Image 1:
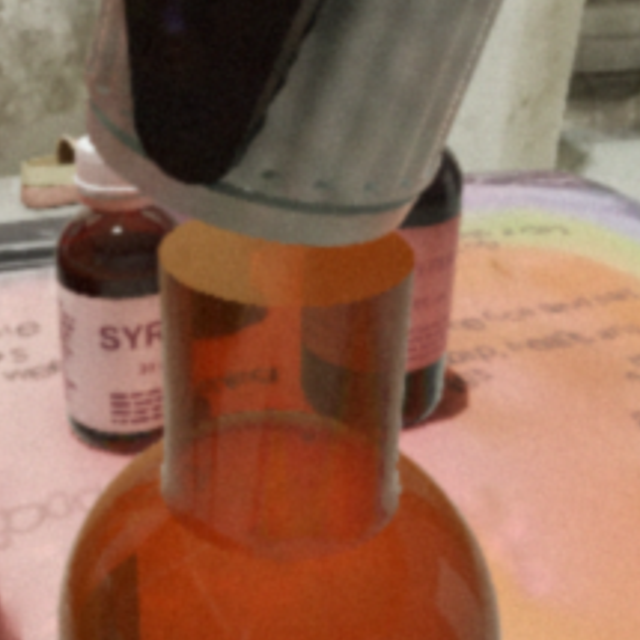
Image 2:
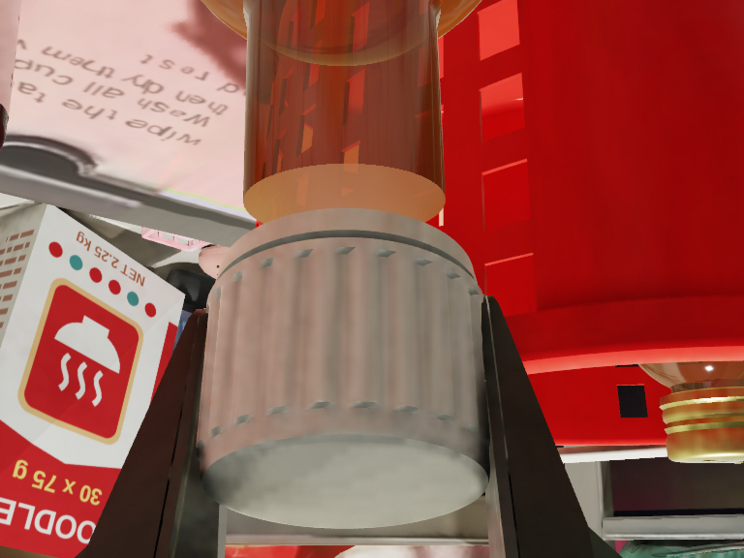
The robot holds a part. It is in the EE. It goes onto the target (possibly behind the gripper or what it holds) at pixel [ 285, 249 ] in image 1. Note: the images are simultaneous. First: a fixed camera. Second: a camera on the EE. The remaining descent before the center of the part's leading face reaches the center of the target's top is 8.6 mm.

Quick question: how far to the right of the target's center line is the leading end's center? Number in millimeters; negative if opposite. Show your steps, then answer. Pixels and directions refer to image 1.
Leading end at x=248, y=157, target at x=285, y=249
Gap along the axis ≈ 8.6 mm
Pushed straight on, it lands at x=247, y=241
Its miss has a component of 38.1 px to the left
Scale that way ≈ 10.48 px/mm
Offset = 38.1 / 10.48 = 3.6 mm
Answer: -3.6
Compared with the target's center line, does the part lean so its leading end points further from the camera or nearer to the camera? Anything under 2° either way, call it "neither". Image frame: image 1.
further
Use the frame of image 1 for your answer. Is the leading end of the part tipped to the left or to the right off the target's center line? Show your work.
Leading end at x=248, y=157
10 mm back along its center line: x=278, y=57
If it were straight, that would be at x=249, y=49
The difference has a component of 29.5 px to the right
At about 11.35 px/mm, that's 29.5 / 11.35 = 2.6 mm
Its rear end leans asin(2.6 / 10) = 15° that way, so its leading end points to the left
Answer: left
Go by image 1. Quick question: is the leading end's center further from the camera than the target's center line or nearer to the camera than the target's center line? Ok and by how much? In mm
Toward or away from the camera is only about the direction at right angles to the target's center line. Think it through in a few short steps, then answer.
Image 1: leading end at x=248, y=157, target at x=285, y=249
Image 2: leading end at x=347, y=283, target at x=344, y=204
Let g be the gap along the axis, d the offset away from image 1's camera, and s the offset to the right in image 1
s ≈ -3.6 mm
In image 1 it looks 8.5 mm out along the axis: 0.92 g + 0.4 d + 0.01 s = 8.5
In image 2 it looks 0.2 mm across the axis (right is positive): -0.88 d - 0.47 s = 0.2
Solving: g = 8.5 mm, d = 1.7 mm
Answer: further, 1.7 mm
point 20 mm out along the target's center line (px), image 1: x=291, y=37
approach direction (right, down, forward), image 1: [0.01, 0.92, 0.38]
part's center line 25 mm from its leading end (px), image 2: x=345, y=485
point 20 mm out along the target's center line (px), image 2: x=346, y=371
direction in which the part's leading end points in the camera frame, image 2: [-0.01, -0.84, 0.54]
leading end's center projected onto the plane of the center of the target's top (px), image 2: x=346, y=216
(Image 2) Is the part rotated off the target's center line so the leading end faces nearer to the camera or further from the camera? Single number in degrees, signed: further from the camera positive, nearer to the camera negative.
17
